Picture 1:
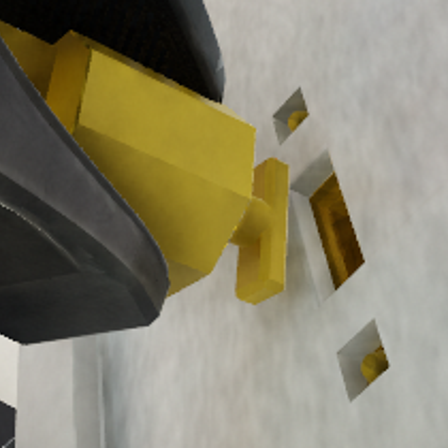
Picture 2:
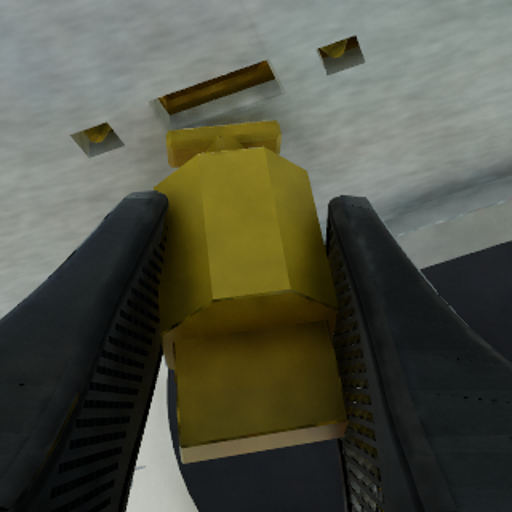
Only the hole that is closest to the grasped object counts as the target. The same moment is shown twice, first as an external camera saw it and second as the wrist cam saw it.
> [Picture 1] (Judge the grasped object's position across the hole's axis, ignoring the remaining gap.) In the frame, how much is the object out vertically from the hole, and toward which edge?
4.0 mm, toward the bottom edge

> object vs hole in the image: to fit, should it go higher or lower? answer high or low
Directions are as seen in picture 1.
high

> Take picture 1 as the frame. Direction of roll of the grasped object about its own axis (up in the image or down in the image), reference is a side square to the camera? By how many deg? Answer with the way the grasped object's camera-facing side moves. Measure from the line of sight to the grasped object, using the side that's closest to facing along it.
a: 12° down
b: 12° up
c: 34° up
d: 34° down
c

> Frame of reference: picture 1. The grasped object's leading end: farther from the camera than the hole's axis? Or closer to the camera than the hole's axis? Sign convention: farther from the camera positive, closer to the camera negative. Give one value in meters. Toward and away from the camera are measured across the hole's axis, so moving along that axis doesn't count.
+0.0048

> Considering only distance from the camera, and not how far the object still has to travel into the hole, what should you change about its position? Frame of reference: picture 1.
Move it closer to the camera

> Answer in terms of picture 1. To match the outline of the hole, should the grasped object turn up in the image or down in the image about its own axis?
Up

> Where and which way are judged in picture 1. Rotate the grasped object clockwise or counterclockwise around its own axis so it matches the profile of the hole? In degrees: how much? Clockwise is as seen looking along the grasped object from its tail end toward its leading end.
20° counterclockwise
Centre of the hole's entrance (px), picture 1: [321, 221]
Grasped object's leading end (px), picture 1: [275, 233]
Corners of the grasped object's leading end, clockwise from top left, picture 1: [264, 180], [294, 162], [289, 293], [256, 309]
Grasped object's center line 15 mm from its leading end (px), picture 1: [188, 196]
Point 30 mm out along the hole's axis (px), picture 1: [140, 138]
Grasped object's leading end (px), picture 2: [222, 134]
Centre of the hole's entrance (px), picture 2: [217, 98]
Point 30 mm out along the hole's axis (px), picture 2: [236, 245]
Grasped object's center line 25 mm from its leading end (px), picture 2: [239, 256]
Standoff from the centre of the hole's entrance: 0.0029 m
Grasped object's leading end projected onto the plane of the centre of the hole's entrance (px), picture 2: [221, 122]
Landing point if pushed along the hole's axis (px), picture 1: [291, 240]
